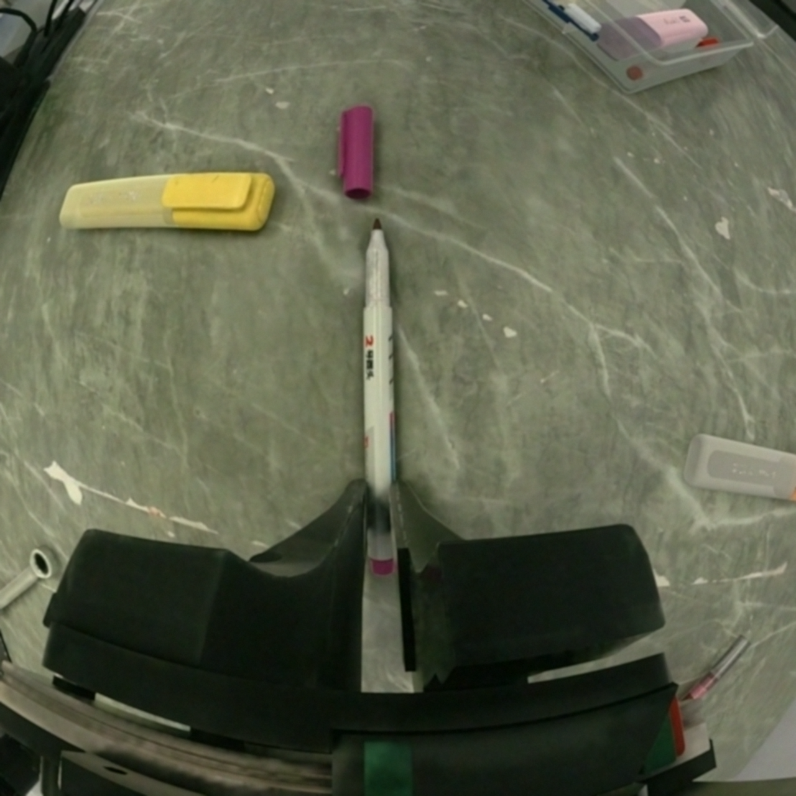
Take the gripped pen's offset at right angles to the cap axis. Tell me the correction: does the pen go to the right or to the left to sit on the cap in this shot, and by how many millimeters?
To the left, 7.2 millimeters
